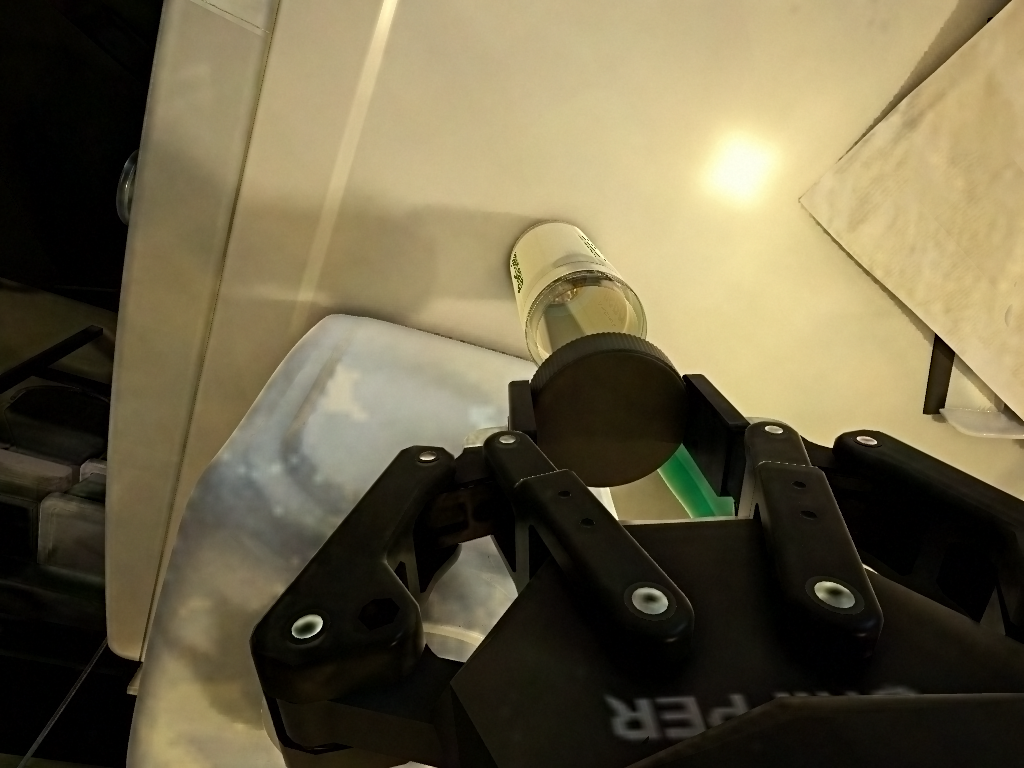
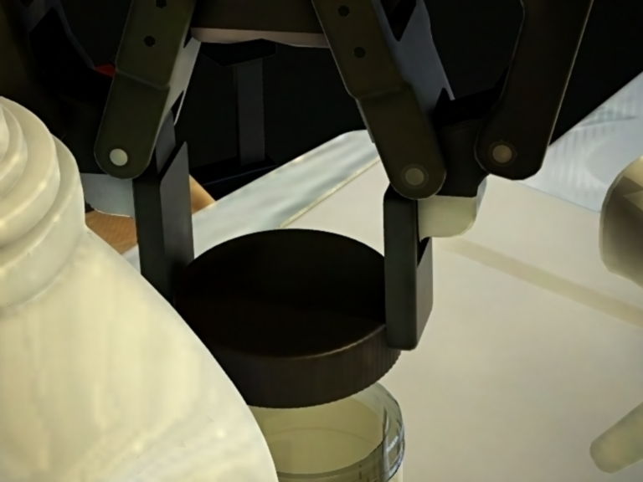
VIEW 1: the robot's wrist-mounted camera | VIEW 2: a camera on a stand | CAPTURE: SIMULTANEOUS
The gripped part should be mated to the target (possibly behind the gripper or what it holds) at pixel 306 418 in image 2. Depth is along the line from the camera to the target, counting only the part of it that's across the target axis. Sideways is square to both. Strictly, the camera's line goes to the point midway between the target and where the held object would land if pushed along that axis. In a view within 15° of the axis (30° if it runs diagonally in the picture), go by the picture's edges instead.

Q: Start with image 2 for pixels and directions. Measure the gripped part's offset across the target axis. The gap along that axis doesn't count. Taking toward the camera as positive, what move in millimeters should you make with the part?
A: -10.5 mm
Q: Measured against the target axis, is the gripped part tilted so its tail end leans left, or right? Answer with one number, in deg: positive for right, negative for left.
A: -0.8
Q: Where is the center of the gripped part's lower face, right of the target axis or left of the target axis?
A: Left
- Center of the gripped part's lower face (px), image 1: (602, 403)
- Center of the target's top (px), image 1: (588, 336)
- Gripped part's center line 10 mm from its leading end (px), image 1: (608, 419)
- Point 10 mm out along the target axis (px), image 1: (593, 347)
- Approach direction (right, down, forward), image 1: [-0.06, -0.46, 0.88]
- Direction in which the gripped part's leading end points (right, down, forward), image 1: [-0.05, -0.47, 0.88]
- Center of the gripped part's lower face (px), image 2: (289, 338)
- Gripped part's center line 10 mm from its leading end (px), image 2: (287, 301)
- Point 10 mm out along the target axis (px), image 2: (305, 384)
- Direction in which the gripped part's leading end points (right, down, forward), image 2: [0.03, 0.83, 0.55]
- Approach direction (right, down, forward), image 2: [0.02, 0.83, 0.55]
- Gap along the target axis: 30.9 mm
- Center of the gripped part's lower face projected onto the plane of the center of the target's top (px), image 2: (292, 447)
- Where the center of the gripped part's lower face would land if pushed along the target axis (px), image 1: (584, 363)
